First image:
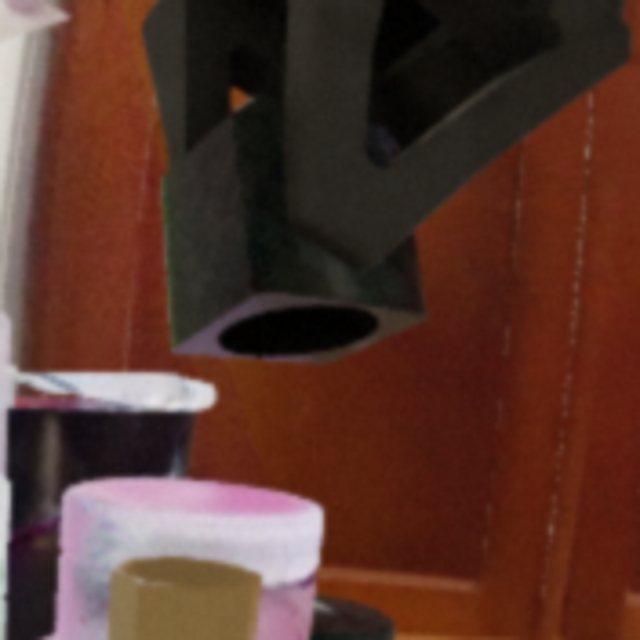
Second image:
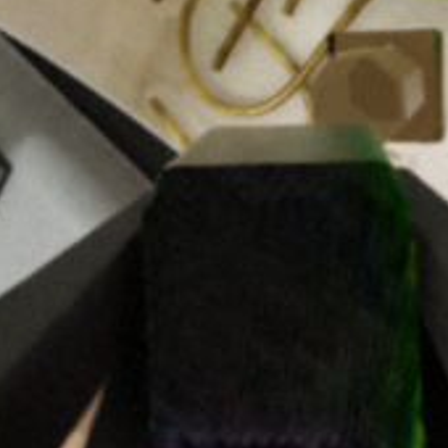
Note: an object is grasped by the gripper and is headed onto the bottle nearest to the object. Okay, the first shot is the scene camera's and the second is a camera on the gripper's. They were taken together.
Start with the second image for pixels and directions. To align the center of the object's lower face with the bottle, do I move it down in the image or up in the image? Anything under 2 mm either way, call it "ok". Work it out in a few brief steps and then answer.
Leading end at [291, 220], bottle at [355, 101]
Gap along the axis ≈ 38.3 mm
Pushed straight on, it lands at [351, 162]
Its miss has a component of 61.4 px down in the image
Scale that way ≈ 4.36 px/mm
Offset = 61.4 / 4.36 = 14.1 mm
Answer: up

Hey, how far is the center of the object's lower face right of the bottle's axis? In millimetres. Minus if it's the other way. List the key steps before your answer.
Leading end at [291, 220], bottle at [355, 101]
Gap along the axis ≈ 38.3 mm
Pushed straight on, it lands at [351, 162]
Its miss has a component of 3.4 px left
Scale that way ≈ 4.35 px/mm
Offset = 3.4 / 4.35 = 0.8 mm
Answer: -0.8

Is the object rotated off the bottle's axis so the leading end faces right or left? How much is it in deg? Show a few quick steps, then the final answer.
Leading end at [291, 220]
30 mm back along its center line: [281, 312]
If it were straight, that would be at [192, 315]
The difference has a component of 84.4 px right
At about 8.59 px/mm, that's 84.4 / 8.59 = 9.8 mm
Its tail end leans asin(9.8 / 30) = 19° that way, so its leading end points left
Answer: 19° left

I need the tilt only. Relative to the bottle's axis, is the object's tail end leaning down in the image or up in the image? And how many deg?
3° up
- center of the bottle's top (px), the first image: [187, 571]
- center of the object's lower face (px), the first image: [298, 332]
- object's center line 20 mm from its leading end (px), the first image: [286, 218]
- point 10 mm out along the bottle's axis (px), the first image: [193, 507]
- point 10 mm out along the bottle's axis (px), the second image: [343, 108]
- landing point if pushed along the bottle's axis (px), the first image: [269, 571]
